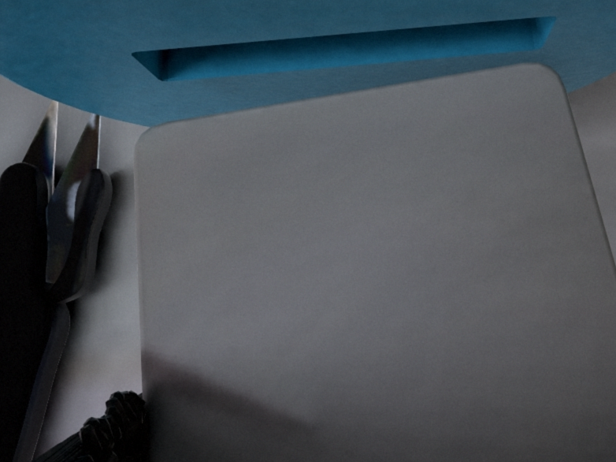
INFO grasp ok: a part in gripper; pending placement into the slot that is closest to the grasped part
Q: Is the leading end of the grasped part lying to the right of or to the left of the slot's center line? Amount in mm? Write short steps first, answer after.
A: Leading end at (350, 106), slot at (347, 50)
Gap along the axis ≈ 10.4 mm
Pushed straight in, it lands at (346, 50)
Its miss has a component of 1.4 px to the left
Scale that way ≈ 5.71 px/mm
Offset = 1.4 / 5.71 = 0.2 mm
Final answer: 0.2 mm left
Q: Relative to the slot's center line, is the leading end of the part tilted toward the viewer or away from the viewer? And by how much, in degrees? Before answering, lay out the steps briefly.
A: If it were straight, the part would be seen about 72° from end-on
It's seen about 65° from end-on
Its tail end leans 72 - 65 = 7° toward the viewer, so its leading end points away from the viewer
Final answer: 7° away
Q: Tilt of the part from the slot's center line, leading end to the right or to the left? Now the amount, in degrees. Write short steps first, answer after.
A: Leading end at (350, 106)
50 mm back along its center line: (398, 412)
If it were straight, that would be at (371, 412)
The difference has a component of 25.9 px to the right
At about 6.59 px/mm, that's 25.9 / 6.59 = 3.9 mm
Its tail end leans asin(3.9 / 50) = 4° that way, so its leading end points to the left
Final answer: 4° left
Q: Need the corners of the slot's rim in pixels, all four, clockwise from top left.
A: (128, 52), (558, 15), (541, 49), (161, 82)
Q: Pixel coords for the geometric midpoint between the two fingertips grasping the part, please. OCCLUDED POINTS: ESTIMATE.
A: (410, 418)
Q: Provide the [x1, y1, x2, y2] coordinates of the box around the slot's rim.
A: [128, 15, 558, 82]
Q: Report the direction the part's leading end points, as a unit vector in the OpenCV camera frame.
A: [-0.17, -0.93, 0.33]
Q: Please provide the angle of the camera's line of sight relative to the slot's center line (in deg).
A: 68
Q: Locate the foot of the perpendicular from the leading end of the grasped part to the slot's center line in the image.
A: (351, 107)
